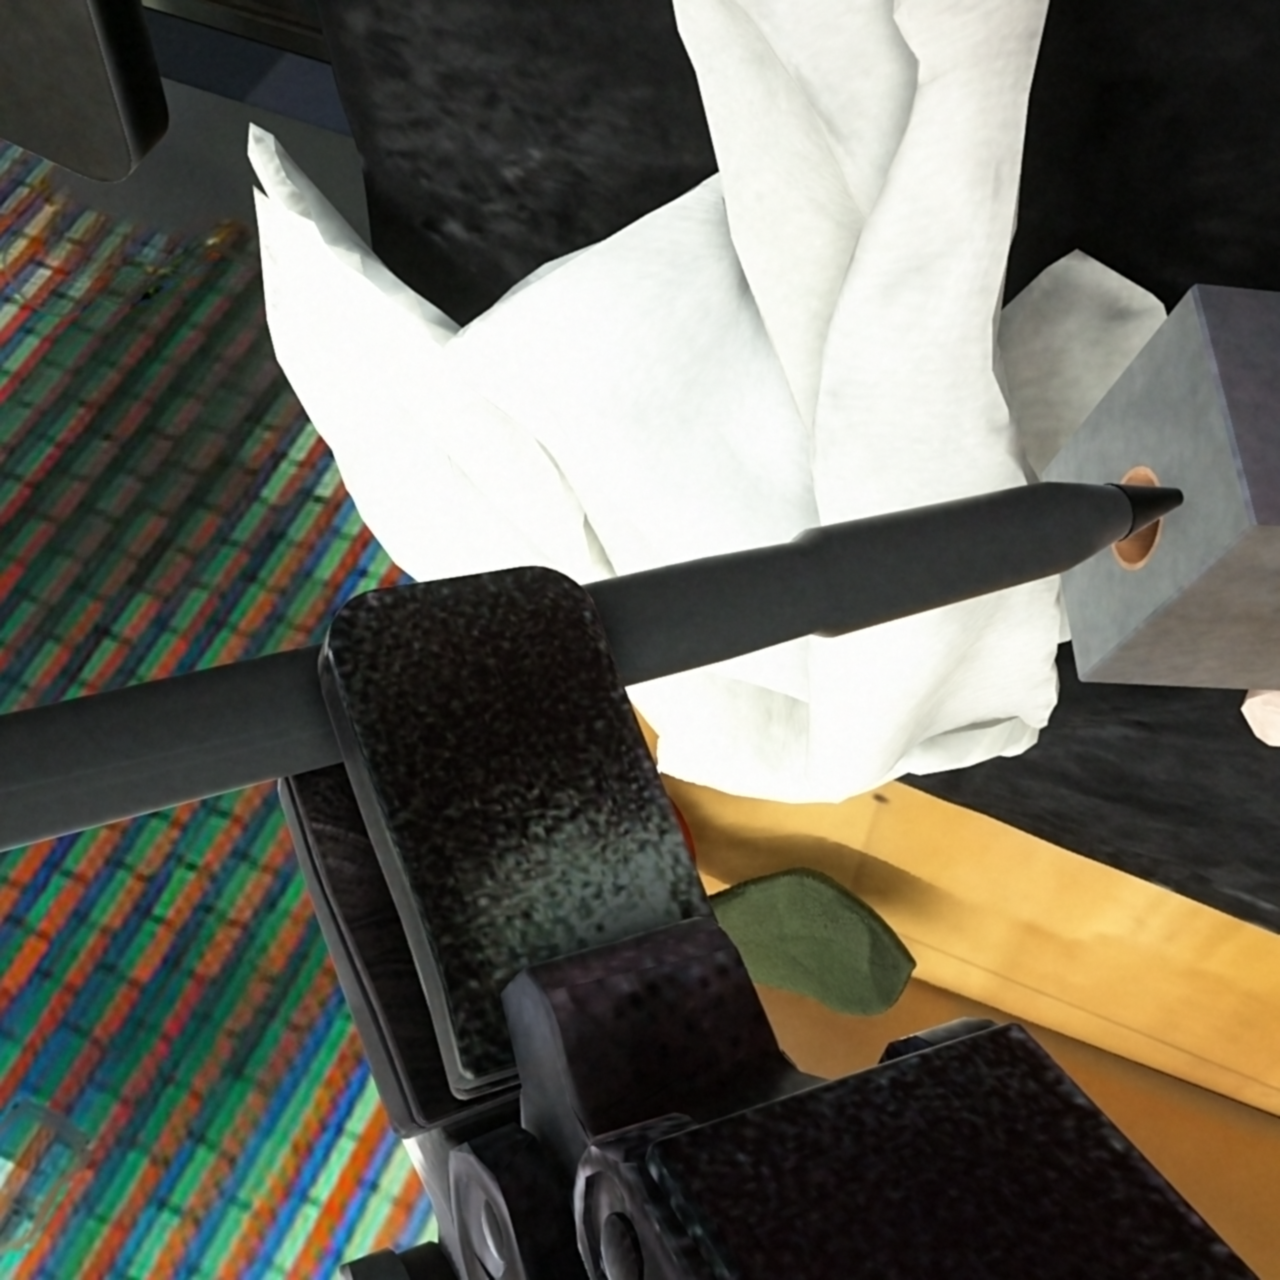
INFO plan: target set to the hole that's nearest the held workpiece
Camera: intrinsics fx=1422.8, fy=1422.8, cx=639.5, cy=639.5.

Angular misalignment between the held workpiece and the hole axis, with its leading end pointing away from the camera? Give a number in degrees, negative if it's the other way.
+18.3
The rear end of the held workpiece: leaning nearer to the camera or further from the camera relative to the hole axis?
Nearer
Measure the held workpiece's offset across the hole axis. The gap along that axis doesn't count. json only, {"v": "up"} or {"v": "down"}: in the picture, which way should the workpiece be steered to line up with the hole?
{"v": "down"}
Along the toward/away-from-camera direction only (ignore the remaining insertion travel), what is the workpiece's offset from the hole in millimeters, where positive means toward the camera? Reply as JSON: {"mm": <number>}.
{"mm": 23.3}
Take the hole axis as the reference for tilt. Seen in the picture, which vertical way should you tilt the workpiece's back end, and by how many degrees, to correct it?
Up, 13.0°
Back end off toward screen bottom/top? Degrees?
Toward screen bottom, 13.0°
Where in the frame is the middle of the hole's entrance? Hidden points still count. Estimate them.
(1135, 518)
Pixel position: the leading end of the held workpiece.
(1176, 497)
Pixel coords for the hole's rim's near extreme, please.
(1159, 520)
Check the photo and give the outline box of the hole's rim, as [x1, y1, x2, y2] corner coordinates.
[1112, 472, 1160, 564]
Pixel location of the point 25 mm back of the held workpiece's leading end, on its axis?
(1006, 538)
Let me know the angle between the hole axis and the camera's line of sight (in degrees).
61.1 degrees
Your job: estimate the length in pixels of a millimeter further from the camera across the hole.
3.9
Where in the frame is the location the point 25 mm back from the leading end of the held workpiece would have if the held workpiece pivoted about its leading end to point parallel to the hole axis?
(966, 482)
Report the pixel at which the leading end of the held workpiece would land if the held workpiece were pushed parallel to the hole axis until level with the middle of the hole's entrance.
(1242, 502)
